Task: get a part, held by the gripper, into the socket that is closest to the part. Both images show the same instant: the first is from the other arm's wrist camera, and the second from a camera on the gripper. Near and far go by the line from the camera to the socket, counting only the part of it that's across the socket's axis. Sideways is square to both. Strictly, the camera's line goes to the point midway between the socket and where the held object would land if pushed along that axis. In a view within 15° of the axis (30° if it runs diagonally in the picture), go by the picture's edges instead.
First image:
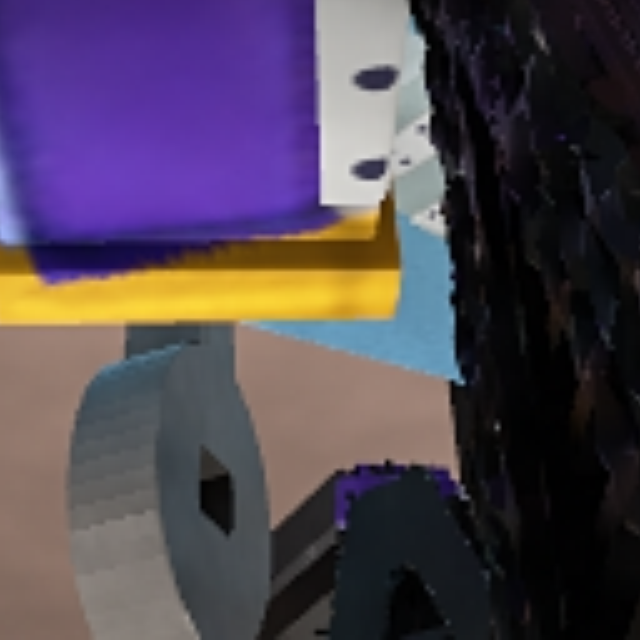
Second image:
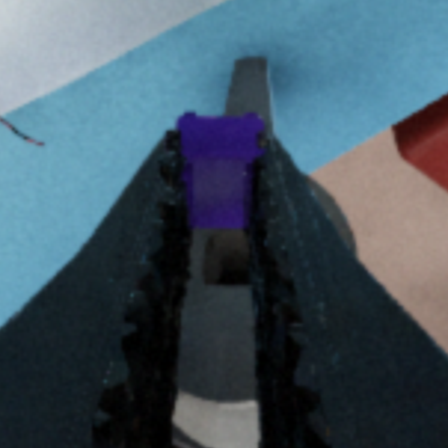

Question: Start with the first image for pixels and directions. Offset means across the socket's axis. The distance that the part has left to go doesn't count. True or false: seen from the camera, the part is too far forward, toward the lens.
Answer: True

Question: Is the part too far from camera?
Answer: No

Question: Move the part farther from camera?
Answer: Yes

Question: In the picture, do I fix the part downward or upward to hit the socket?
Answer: Fix it upward in the picture.

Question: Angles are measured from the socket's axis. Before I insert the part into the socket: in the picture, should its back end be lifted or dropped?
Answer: Lifted
